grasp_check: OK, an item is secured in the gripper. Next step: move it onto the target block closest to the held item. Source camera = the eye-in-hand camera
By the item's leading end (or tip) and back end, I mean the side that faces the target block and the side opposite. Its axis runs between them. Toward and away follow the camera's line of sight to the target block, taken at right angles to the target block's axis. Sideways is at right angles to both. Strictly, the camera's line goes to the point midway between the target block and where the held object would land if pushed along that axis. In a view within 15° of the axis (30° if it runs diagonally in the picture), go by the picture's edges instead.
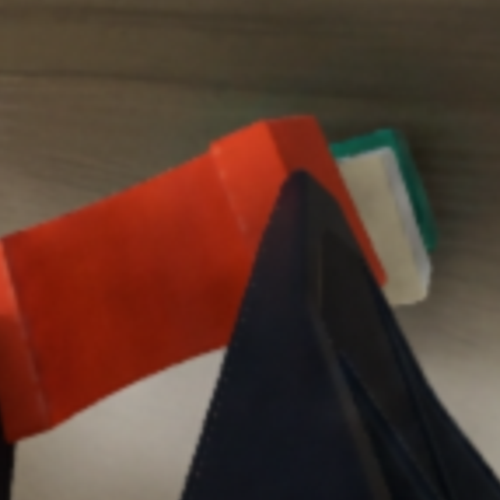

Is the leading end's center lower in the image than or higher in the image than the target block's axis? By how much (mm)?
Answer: higher, 5.3 mm
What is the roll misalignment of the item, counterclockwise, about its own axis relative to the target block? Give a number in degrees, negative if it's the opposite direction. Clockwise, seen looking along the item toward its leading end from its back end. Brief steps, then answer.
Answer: Across its leading end, its midline runs from [173, 173] to [232, 335]
Matched to the target block, that would run from [182, 170] to [223, 337]
So it's rolled about 7° counterclockwise
=> 7
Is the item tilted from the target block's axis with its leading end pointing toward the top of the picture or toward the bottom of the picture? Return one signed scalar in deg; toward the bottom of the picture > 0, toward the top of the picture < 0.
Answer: 0
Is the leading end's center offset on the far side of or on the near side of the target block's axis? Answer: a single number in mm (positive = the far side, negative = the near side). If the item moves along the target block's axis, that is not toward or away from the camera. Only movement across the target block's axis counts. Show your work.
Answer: Leading end at [202, 251], target block at [260, 254]
Gap along the axis ≈ 25.9 mm
Pushed straight on, it lands at [241, 234]
Its miss has a component of 7.9 px to the far side
Scale that way ≈ 4.45 px/mm
Offset = 7.9 / 4.45 = 1.8 mm
=> 1.8
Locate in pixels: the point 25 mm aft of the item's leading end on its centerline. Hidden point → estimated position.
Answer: [138, 279]
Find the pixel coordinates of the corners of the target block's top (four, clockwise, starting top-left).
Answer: [118, 215], [380, 148], [430, 301], [147, 354]
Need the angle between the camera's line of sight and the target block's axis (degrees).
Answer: 17°
